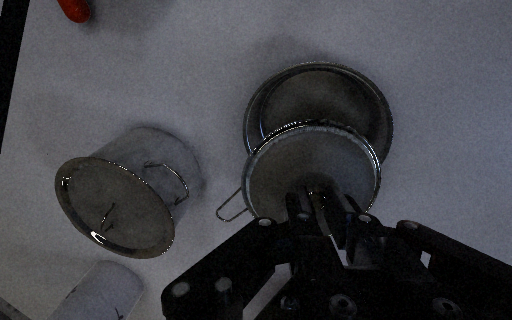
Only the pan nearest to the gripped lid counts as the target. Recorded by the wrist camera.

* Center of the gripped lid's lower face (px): [309, 185]
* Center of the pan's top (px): [312, 138]
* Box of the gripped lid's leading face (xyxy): [241, 118, 380, 239]
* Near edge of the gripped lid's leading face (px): [314, 118]
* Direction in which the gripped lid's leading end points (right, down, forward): [0.02, -0.43, 0.90]
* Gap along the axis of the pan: 13.2 mm
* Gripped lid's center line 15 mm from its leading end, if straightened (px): [308, 199]
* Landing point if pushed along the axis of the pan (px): [310, 175]
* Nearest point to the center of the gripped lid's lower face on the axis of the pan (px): [311, 147]
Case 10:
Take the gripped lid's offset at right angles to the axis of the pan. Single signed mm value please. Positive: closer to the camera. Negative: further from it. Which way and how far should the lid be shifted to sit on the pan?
30.0
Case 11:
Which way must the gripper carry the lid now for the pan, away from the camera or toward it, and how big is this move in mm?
Toward the camera, 30.0 mm.
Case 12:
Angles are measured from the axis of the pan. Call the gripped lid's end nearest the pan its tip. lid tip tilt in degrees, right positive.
-11
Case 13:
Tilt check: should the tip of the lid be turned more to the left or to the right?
right
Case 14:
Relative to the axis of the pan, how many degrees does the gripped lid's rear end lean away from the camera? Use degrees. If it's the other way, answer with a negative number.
-5
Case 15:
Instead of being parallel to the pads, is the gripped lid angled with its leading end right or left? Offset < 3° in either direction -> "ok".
ok
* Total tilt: 13°
